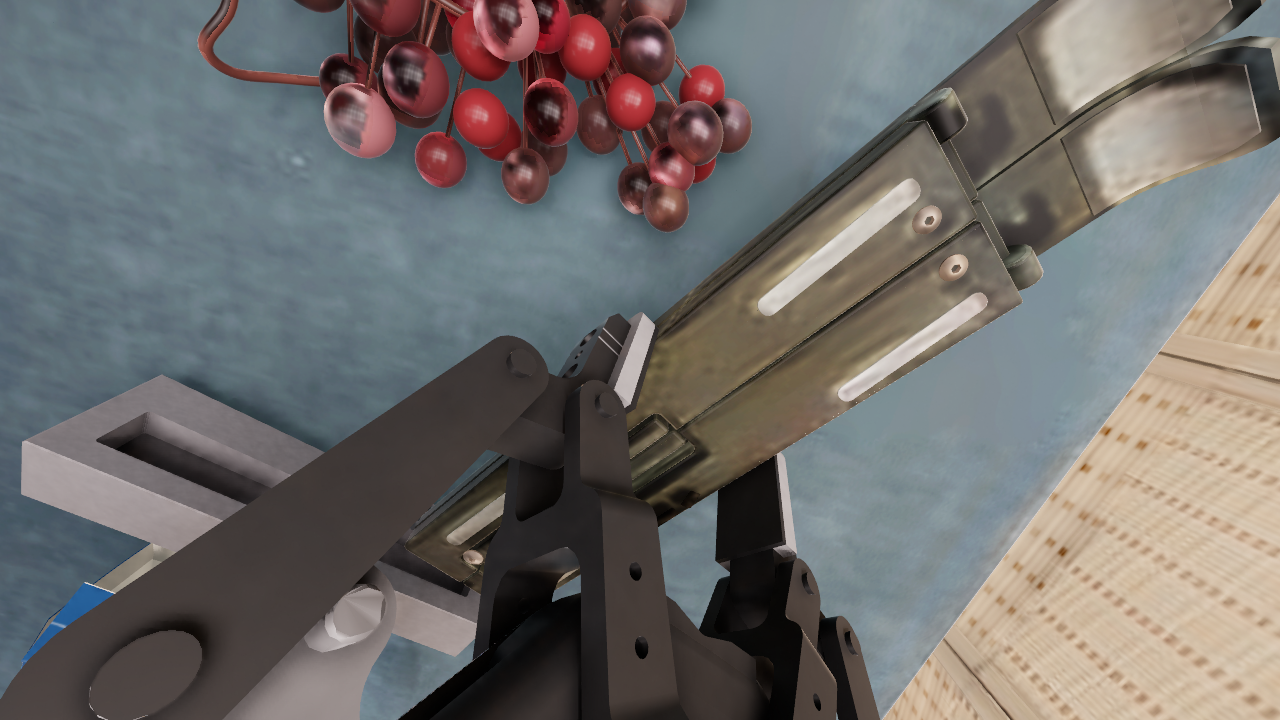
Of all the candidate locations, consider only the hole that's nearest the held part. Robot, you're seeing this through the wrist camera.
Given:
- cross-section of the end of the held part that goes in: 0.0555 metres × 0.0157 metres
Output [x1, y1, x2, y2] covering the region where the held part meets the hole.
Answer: [250, 30, 910, 690]
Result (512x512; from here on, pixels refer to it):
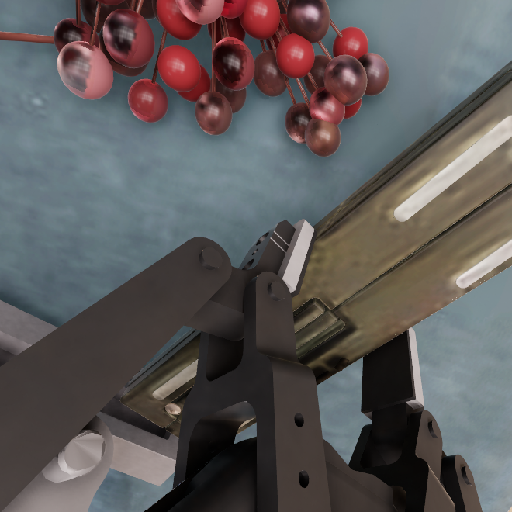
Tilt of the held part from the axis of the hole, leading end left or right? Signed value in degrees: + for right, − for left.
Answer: -9
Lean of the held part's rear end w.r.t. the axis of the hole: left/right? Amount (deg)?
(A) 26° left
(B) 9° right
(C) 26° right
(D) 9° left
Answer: B
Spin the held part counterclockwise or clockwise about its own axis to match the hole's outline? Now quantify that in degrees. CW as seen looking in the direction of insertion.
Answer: 1° counterclockwise
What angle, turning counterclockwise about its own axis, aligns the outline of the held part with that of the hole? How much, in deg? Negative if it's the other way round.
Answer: 1
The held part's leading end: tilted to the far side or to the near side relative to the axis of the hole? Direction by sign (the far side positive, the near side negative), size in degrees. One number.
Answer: -3
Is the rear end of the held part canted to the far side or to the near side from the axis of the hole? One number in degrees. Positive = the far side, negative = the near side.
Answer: 3
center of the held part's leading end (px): x=169, y=416
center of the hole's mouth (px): x=126, y=404
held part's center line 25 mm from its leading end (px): x=198, y=395
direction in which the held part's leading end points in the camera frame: [-0.74, 0.59, 0.33]
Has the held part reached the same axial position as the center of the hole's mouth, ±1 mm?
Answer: no
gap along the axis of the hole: 9.6 mm
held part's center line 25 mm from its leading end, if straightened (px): x=191, y=391
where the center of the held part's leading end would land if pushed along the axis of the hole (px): x=161, y=424
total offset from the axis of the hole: 21.8 mm
